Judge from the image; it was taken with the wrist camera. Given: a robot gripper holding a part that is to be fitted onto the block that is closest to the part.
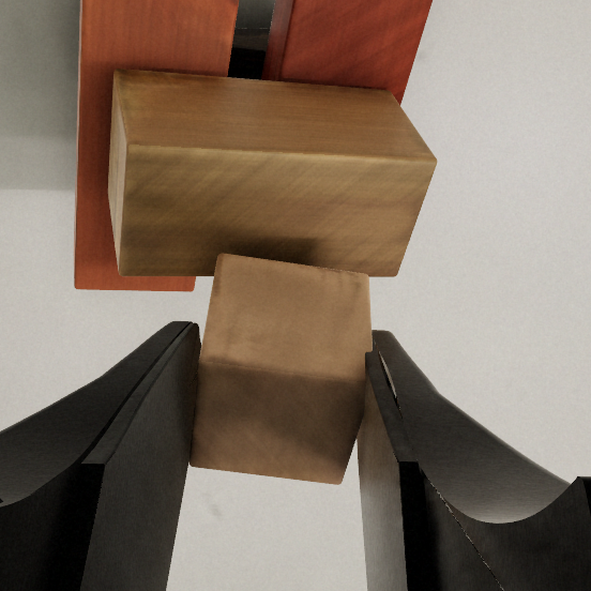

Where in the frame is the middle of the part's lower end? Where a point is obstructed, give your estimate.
(283, 317)

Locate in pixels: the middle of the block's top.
(278, 220)

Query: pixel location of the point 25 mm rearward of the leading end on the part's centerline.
(277, 410)

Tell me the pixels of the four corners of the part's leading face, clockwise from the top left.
(218, 250), (370, 272), (341, 375), (206, 357)

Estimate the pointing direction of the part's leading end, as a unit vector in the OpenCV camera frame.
[0.04, -0.68, 0.73]

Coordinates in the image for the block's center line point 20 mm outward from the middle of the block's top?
(303, 286)

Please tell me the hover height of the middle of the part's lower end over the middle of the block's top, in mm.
6.9 mm

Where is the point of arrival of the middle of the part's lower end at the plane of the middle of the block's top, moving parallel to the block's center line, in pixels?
(276, 295)

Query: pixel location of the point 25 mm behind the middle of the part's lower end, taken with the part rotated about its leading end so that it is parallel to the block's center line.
(314, 409)

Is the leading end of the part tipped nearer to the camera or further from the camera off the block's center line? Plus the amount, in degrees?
further, 5 deg

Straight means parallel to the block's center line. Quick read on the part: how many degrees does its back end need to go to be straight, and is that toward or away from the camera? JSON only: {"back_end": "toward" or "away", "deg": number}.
{"back_end": "away", "deg": 5}

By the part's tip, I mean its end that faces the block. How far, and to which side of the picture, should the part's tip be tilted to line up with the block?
15° to the left

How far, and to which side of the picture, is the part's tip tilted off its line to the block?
15° to the right

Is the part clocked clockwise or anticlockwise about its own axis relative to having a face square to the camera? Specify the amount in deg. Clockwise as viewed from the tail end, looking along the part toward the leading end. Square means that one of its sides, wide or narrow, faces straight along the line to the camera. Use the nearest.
clockwise, 5 deg

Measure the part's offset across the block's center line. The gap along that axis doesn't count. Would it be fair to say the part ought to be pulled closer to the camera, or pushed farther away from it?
pulled

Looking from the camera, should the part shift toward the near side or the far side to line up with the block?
Near side

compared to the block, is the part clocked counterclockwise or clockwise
counterclockwise

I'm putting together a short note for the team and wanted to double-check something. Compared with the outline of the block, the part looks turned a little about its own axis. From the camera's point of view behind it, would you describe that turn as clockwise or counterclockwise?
Counterclockwise

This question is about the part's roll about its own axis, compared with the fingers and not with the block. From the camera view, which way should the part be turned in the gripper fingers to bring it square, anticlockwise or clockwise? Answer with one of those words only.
anticlockwise

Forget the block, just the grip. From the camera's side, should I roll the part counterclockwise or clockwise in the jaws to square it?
counterclockwise
